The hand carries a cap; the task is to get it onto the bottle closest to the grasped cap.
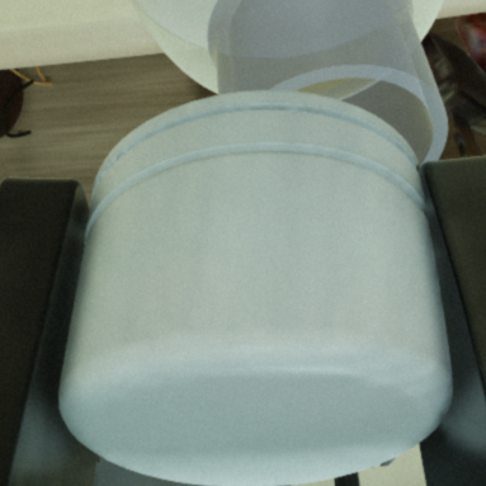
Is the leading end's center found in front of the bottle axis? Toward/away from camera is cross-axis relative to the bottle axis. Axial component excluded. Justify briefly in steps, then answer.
Leading end at [257, 209], bottle at [336, 153]
Gap along the axis ≈ 8.2 mm
Pushed straight on, it lands at [251, 146]
Its miss has a component of 20.4 px toward the viewer
Scale that way ≈ 6.25 px/mm
Offset = 20.4 / 6.25 = 3.3 mm
So: yes
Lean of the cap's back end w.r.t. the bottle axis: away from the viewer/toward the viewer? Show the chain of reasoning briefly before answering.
If it were straight, the cap would be seen about 53° from end-on
It's seen about 50° from end-on
Its back end leans 53 - 50 = 3° toward the viewer, so its leading end points away from the viewer
So: toward
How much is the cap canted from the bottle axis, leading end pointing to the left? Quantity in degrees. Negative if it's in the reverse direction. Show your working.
Leading end at [257, 209]
20 mm back along its center line: [263, 400]
If it were straight, that would be at [276, 403]
The difference has a component of 11.9 px to the left
At about 12.94 px/mm, that's 11.9 / 12.94 = 0.9 mm
Its back end leans asin(0.9 / 20) = 3° that way, so its leading end points to the right
So: -3
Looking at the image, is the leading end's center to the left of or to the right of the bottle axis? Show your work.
Leading end at [257, 209], bottle at [336, 153]
Gap along the axis ≈ 8.2 mm
Pushed straight on, it lands at [251, 146]
Its miss has a component of 82.3 px to the left
Scale that way ≈ 9.55 px/mm
Offset = 82.3 / 9.55 = 8.6 mm
So: left
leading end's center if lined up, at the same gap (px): [349, 214]
